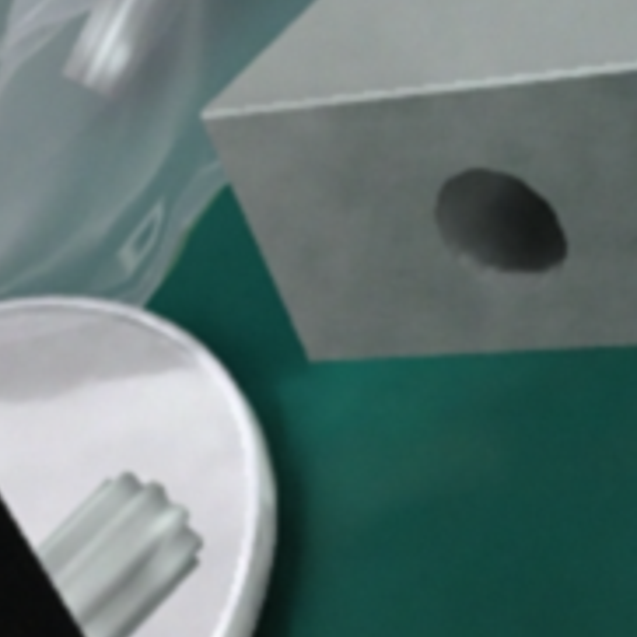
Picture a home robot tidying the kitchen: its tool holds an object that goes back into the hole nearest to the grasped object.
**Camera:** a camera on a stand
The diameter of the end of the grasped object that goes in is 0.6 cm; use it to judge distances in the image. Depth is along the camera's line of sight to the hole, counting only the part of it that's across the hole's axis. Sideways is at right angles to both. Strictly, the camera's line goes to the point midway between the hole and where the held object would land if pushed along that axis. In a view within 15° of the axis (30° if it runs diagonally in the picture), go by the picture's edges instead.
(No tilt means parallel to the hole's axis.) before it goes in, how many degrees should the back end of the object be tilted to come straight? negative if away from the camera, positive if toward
+4.1°
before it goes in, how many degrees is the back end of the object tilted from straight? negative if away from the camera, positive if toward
-4.1°
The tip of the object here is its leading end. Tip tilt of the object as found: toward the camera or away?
As found, the tip is tilted 4.1° toward the camera.
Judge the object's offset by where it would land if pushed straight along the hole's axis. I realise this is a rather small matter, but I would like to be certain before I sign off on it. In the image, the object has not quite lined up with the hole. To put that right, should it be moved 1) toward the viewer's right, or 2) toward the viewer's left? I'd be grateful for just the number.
1
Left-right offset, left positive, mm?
3.7 mm
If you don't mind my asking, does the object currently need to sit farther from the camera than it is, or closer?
farther
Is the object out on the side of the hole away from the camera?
No
